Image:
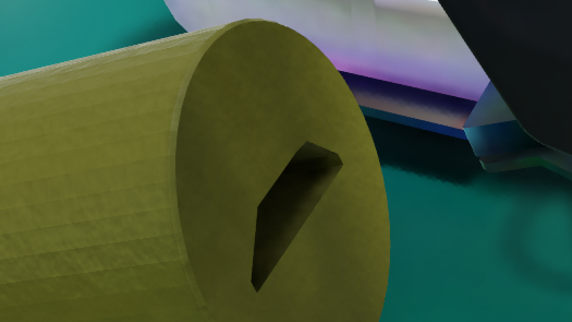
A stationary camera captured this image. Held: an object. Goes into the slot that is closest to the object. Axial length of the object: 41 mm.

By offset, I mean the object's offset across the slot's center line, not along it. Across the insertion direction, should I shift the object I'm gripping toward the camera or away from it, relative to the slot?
I should shift it toward the camera.
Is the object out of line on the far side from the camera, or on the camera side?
On the far side from the camera, 5.9 mm.
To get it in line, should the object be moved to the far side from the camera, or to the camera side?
To the camera side, 5.9 mm.
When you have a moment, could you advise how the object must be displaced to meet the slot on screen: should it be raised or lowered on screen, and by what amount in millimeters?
Lowered, 4.6 mm
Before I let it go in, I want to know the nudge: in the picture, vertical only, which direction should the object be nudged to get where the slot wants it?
Down
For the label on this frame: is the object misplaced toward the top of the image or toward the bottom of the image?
Top
